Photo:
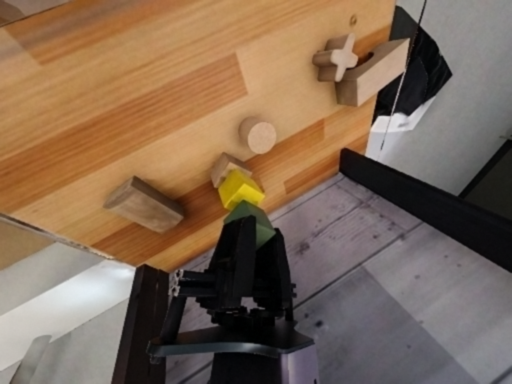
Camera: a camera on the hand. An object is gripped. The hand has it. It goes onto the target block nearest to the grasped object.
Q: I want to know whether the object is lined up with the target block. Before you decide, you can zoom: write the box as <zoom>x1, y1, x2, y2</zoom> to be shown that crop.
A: <zoom>190, 160, 290, 260</zoom>
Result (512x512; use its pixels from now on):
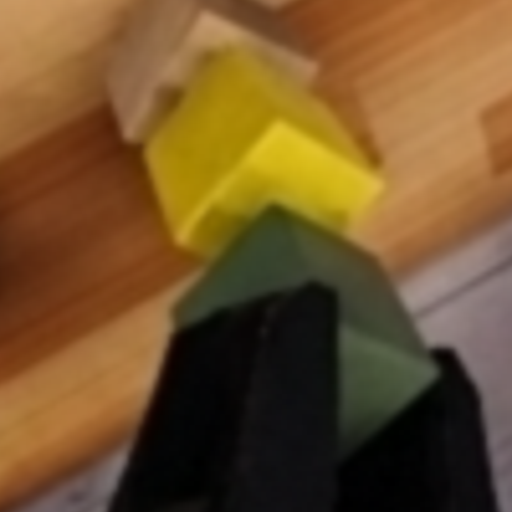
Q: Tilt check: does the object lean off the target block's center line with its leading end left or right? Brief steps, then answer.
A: Leading end at (276, 282)
10 mm back along its center line: (291, 324)
If it were straight, that would be at (296, 322)
The difference has a component of 5.0 px left
At about 6.11 px/mm, that's 5.0 / 6.11 = 0.8 mm
Its back end leans asin(0.8 / 10) = 5° that way, so its leading end points right
So: Right
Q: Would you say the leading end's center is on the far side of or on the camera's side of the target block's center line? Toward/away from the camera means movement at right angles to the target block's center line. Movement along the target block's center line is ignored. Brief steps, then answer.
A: Leading end at (276, 282), target block at (286, 215)
Gap along the axis ≈ 3.7 mm
Pushed straight on, it lands at (269, 268)
Its miss has a component of 38.4 px away from the camera
Scale that way ≈ 4.06 px/mm
Offset = 38.4 / 4.06 = 9.5 mm
So: Far side
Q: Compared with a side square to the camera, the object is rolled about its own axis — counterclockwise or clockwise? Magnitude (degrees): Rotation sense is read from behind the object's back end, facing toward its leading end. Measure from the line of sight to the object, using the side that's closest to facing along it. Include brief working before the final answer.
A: Across its leading end, its midline runs from (225, 334) to (330, 227)
Square to the camera, that would run from (199, 311) to (351, 253)
So it's rolled about 34° counterclockwise
So: Counterclockwise, 34°
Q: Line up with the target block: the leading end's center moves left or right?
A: Right
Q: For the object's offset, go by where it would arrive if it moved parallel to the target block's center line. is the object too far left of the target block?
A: yes
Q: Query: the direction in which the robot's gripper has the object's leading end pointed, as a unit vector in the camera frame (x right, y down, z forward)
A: [-0.31, -0.58, 0.76]
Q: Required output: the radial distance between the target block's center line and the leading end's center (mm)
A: 11.7 mm
